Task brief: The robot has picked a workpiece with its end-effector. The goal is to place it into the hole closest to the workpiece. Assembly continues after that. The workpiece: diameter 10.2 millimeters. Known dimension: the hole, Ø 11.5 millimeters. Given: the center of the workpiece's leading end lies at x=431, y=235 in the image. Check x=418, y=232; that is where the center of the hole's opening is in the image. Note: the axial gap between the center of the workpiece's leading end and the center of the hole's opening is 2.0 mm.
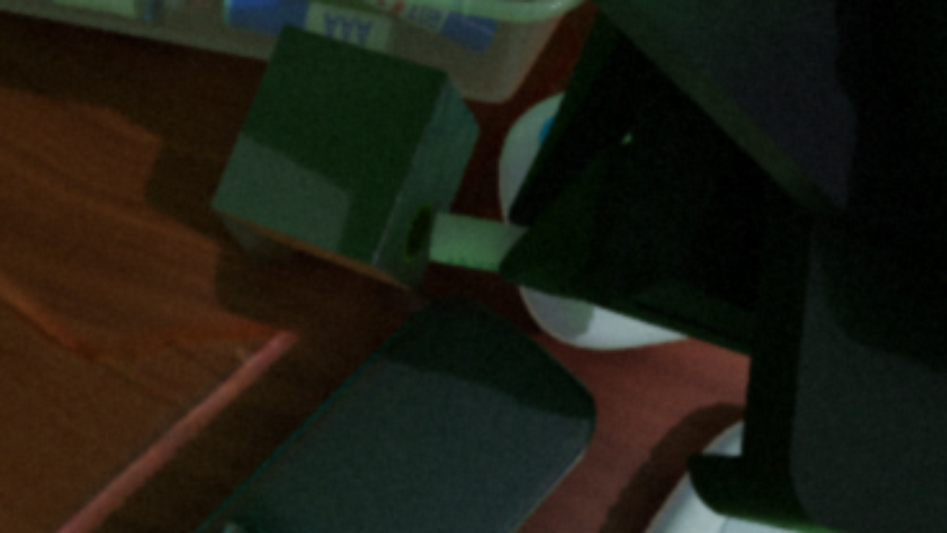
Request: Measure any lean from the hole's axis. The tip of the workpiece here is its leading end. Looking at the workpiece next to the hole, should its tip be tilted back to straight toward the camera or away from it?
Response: Its tip should be tilted back away from the camera.

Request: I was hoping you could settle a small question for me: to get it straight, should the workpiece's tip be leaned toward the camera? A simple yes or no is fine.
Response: No

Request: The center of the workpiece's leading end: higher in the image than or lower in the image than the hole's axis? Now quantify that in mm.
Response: higher, 0.4 mm

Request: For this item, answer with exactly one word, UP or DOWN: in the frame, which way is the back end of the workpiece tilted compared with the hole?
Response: UP

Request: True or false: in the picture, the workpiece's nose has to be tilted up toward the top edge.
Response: True

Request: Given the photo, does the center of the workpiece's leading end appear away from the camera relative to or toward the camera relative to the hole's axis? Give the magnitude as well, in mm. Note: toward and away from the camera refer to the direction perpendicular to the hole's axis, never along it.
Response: away, 3.2 mm

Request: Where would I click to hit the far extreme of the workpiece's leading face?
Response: x=433, y=237

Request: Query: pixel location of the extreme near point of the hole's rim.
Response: x=409, y=229

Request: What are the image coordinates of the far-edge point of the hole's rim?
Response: x=426, y=235

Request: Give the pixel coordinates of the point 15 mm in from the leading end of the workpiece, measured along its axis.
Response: x=502, y=247

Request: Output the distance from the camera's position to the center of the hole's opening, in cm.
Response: 19.3 cm

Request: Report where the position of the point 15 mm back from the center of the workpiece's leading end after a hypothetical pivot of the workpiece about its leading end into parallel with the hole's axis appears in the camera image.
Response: x=497, y=258

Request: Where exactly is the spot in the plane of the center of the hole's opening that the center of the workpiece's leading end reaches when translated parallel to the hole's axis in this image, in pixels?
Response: x=423, y=232

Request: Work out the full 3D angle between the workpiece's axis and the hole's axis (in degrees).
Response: 16 deg
